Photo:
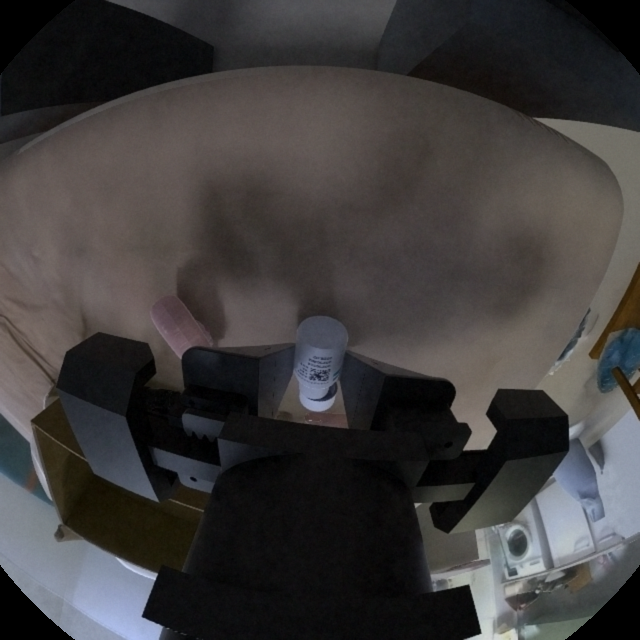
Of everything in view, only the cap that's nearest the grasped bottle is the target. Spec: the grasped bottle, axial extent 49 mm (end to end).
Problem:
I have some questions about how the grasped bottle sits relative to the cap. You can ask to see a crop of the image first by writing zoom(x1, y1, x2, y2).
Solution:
zoom(230, 290, 370, 430)
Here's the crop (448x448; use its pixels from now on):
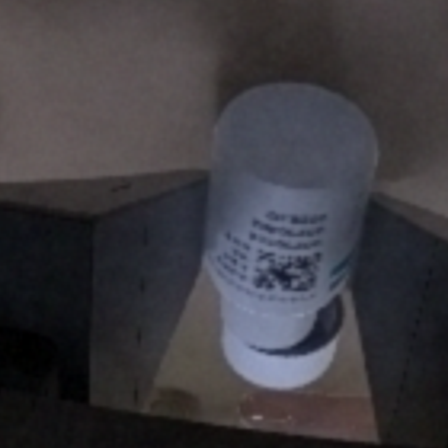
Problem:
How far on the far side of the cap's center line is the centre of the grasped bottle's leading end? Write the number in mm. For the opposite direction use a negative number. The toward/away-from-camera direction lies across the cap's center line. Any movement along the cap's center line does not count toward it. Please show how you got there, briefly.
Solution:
Leading end at [268, 310], cap at [283, 307]
Gap along the axis ≈ 1.0 mm
Pushed straight in, it lands at [267, 313]
Its miss has a component of 8.2 px nearer to the camera
Scale that way ≈ 3.87 px/mm
Offset = 8.2 / 3.87 = 2.1 mm
So: -2.1
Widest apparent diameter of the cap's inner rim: 105 px
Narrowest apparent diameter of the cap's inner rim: 81 px
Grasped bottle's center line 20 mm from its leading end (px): [279, 245]
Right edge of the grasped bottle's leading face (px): [315, 317]
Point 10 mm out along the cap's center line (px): [288, 275]
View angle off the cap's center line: 39°
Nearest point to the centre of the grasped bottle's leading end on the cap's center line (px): [284, 304]
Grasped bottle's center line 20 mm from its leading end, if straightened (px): [277, 243]
